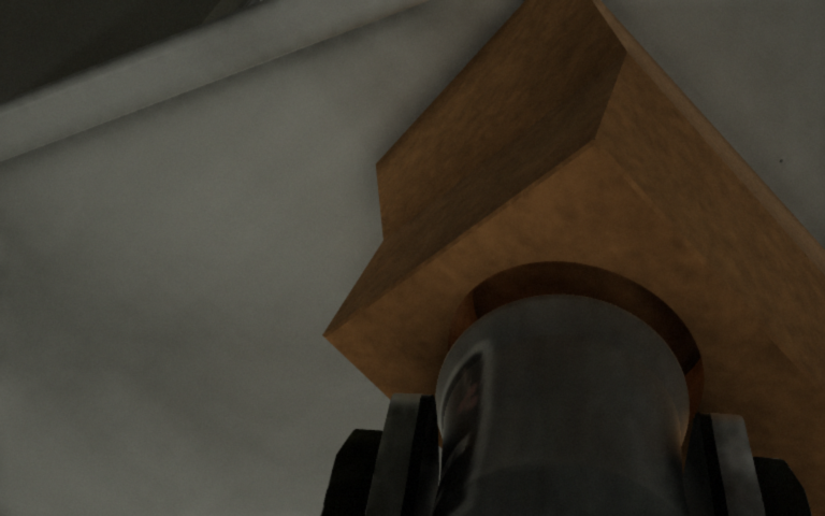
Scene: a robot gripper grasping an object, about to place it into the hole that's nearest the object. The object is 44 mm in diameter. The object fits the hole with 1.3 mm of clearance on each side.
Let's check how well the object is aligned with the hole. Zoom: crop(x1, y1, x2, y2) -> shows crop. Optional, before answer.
crop(340, 56, 800, 516)
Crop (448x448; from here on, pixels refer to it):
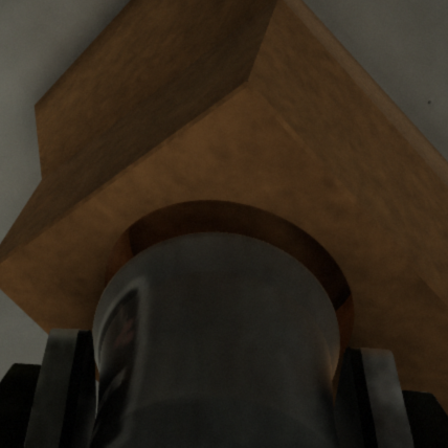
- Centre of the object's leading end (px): (213, 337)
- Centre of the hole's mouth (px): (224, 304)
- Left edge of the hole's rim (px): (105, 268)
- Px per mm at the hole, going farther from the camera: 4.0
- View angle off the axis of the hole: 41°
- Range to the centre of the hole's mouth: 17.4 cm
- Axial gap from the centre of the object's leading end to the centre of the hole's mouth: 7.1 mm
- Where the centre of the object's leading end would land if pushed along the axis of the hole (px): (220, 313)
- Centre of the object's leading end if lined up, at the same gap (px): (216, 329)
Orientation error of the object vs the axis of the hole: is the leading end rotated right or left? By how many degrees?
9° left
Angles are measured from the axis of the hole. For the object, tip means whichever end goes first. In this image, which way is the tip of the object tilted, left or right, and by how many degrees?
Left, 9 degrees
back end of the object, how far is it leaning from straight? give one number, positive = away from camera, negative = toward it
-12°
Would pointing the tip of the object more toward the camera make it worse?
No
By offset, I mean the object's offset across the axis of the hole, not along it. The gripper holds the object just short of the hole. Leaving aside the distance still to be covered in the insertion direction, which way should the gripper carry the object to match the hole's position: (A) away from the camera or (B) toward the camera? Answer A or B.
B
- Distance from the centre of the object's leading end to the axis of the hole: 2.3 mm
